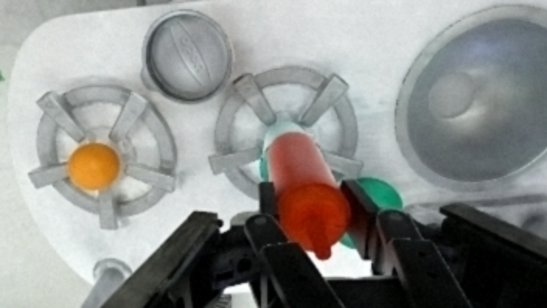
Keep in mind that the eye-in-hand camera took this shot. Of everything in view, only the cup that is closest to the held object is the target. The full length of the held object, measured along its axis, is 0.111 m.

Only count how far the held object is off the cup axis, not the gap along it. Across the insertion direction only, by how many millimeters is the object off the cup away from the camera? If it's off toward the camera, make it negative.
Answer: -13.8 mm

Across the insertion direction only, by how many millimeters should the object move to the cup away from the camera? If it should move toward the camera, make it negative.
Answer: +13.8 mm

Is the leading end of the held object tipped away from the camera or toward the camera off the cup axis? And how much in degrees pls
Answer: 1° toward

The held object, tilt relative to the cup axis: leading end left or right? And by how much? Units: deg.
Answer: 0°
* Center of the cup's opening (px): (293, 167)
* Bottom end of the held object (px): (292, 156)
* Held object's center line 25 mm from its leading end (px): (296, 169)
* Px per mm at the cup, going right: 1.4
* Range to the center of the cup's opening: 25.6 cm
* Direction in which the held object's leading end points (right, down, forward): [0.03, -0.37, 0.93]
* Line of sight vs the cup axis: 21°

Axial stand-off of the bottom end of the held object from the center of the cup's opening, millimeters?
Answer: Unclear at this size: about 0 to 25 mm. A closer look would settle it.
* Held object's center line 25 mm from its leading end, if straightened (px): (296, 169)
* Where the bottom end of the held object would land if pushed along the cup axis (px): (290, 149)
